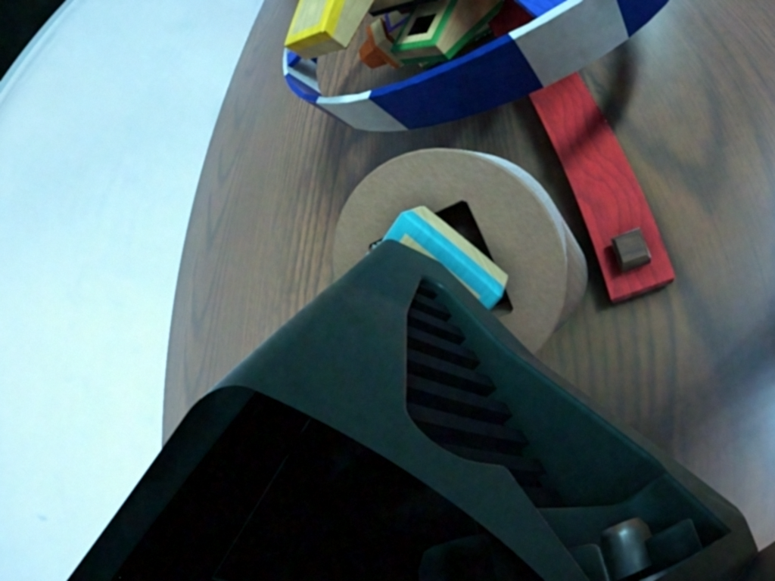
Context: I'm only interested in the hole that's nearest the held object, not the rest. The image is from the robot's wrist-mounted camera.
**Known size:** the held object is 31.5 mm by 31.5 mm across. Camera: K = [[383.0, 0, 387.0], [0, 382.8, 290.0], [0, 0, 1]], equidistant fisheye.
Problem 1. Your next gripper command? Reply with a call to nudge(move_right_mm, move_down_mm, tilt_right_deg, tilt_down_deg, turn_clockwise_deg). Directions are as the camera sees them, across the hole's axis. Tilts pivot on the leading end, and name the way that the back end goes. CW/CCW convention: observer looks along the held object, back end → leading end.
nudge(0.1, 0.1, -2, 0, 27)
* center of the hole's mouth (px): [438, 277]
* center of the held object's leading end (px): [434, 280]
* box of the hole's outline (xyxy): [366, 198, 514, 344]
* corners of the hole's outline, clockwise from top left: [366, 245], [465, 198], [514, 312], [413, 344]
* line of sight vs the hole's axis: 25°
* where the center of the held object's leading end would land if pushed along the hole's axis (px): [437, 276]
